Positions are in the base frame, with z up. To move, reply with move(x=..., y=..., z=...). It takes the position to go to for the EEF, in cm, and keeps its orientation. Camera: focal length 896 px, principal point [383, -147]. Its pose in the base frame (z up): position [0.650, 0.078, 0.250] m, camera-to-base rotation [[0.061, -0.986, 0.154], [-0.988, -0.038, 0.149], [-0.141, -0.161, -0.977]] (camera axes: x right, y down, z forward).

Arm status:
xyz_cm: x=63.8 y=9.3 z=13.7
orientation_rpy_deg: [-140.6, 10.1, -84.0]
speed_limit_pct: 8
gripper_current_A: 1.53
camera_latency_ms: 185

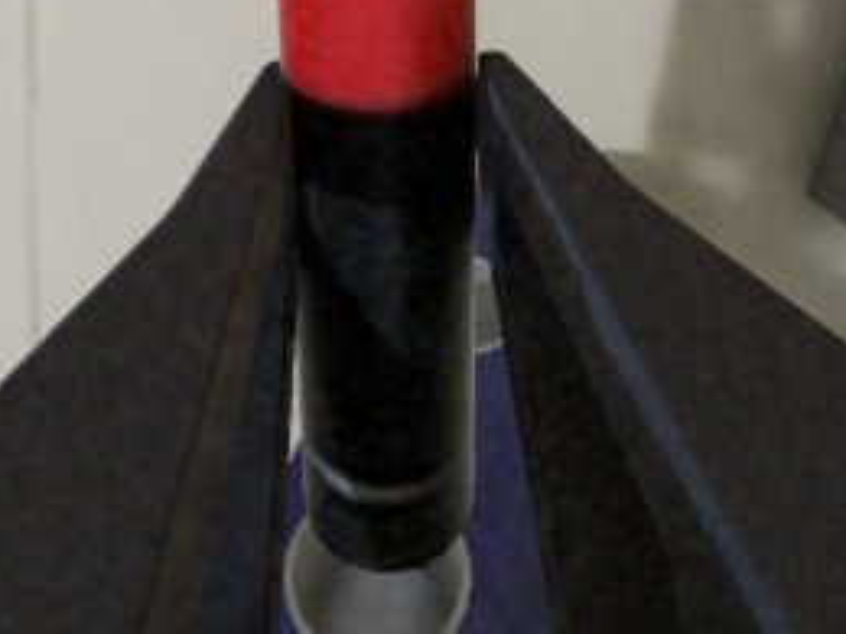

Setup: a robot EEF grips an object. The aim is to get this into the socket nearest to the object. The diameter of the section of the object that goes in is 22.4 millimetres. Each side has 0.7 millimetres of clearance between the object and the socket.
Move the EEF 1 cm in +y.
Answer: move(x=63.8, y=10.3, z=13.7)
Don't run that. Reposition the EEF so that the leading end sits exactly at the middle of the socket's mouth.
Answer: move(x=62.5, y=9.5, z=12.9)
